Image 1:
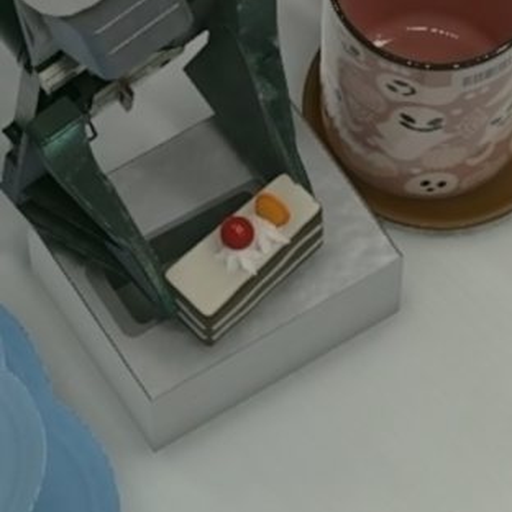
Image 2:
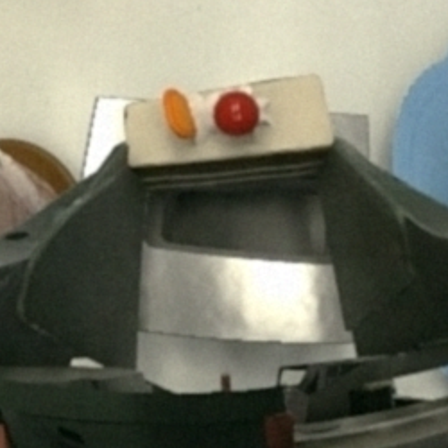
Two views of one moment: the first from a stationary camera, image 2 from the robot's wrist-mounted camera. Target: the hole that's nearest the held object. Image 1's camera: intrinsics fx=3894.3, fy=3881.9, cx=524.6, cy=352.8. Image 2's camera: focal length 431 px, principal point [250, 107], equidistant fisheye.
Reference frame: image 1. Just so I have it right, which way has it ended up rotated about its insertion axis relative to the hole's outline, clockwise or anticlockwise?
Anticlockwise
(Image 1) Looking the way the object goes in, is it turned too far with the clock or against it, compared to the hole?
Against it
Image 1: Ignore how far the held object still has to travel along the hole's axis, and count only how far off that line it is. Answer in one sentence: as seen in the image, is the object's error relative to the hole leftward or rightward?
Its error is rightward.
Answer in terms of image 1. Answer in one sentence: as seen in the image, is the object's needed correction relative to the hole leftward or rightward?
Its needed correction is leftward.
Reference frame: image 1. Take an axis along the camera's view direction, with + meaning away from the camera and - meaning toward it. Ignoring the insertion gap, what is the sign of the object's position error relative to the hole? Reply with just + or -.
-
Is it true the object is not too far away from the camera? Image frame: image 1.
Yes
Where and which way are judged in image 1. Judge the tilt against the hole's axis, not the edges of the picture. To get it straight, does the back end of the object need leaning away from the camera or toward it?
Away from the camera
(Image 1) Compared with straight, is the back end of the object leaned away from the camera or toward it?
Toward the camera
